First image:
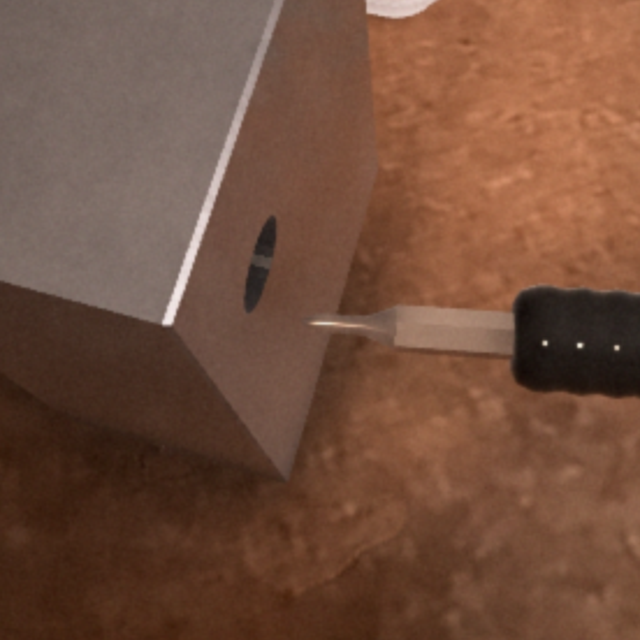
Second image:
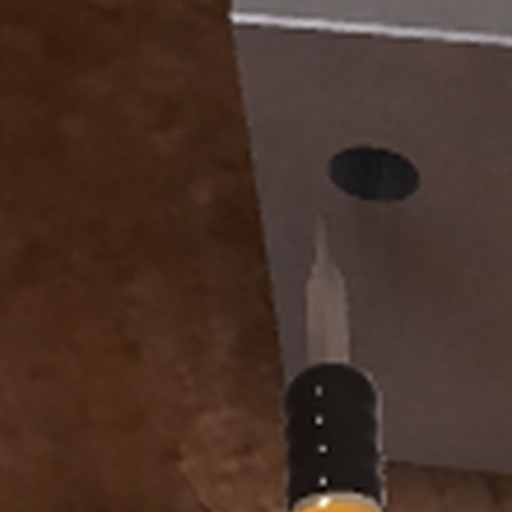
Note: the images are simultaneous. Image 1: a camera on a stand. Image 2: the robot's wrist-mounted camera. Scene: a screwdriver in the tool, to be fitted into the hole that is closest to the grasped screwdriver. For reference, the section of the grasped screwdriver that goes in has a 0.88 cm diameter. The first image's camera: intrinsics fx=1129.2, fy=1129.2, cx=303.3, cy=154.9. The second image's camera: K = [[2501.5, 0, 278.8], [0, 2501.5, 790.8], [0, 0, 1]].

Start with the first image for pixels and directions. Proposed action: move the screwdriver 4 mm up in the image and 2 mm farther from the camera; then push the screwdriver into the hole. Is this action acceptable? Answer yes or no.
No. Swing the screwdriver's rear end 11° down in the image and 4° closer to the camera, pivoting on its leading end. Then make that move, and push it straight in.
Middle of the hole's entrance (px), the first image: (261, 264)
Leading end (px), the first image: (301, 321)
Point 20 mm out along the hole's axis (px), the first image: (460, 315)
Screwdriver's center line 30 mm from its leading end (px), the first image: (622, 344)
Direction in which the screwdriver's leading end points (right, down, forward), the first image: [-0.99, -0.05, 0.10]
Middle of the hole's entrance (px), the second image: (373, 174)
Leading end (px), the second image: (322, 213)
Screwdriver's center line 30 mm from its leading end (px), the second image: (333, 467)
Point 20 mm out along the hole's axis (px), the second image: (344, 337)
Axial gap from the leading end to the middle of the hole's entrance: 6 mm
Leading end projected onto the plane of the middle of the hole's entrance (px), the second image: (330, 168)
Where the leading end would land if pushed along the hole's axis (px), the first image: (246, 306)
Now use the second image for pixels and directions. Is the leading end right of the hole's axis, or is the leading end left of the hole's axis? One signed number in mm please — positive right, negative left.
-5
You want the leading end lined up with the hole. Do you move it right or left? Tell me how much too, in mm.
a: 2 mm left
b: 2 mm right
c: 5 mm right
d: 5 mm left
c
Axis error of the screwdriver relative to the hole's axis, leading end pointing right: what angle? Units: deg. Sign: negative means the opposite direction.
-11
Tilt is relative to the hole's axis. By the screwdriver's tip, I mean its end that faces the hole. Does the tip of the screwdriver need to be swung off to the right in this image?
Yes.
